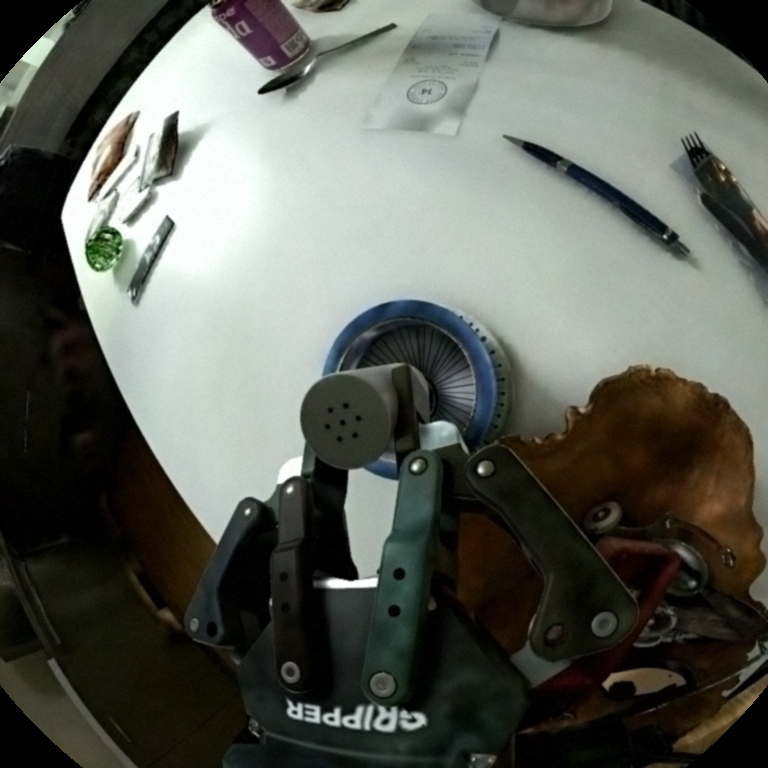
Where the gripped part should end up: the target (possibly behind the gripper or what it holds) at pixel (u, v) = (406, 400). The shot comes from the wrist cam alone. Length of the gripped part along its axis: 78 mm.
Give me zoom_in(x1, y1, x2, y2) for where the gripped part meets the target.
zoom_in(270, 280, 470, 480)
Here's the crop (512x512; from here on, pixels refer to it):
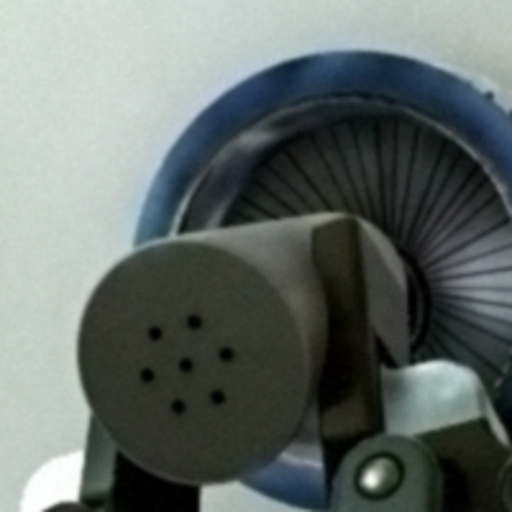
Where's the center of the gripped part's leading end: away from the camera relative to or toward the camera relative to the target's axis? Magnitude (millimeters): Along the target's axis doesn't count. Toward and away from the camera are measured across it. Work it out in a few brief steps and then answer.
Leading end at (331, 288), target at (350, 308)
Gap along the axis ≈ 7.1 mm
Pushed straight on, it lands at (341, 287)
Its miss has a component of 6.2 px away from the camera
Scale that way ≈ 4.46 px/mm
Offset = 6.2 / 4.46 = 1.4 mm
Answer: 1.4 mm away
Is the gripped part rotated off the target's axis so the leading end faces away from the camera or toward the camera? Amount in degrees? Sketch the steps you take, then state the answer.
Leading end at (331, 288)
50 mm back along its center line: (257, 327)
If it were straight, that would be at (235, 294)
The difference has a component of 17.8 px toward the camera
At about 6.03 px/mm, that's 17.8 / 6.03 = 3.0 mm
Its back end leans asin(3.0 / 50) = 3° that way, so its leading end points away from the camera
Answer: 3° away
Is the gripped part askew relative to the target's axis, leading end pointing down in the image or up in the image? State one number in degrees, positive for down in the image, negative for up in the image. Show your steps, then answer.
Leading end at (331, 288)
50 mm back along its center line: (257, 327)
If it were straight, that would be at (235, 294)
The difference has a component of 35.6 px down in the image
At about 6.55 px/mm, that's 35.6 / 6.55 = 5.4 mm
Its back end leans asin(5.4 / 50) = 6° that way, so its leading end points up in the image
Answer: -6
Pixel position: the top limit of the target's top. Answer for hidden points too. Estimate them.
(342, 239)
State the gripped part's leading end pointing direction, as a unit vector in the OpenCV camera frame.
[0.27, -0.10, 0.96]
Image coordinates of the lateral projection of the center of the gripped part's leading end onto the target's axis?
(340, 309)
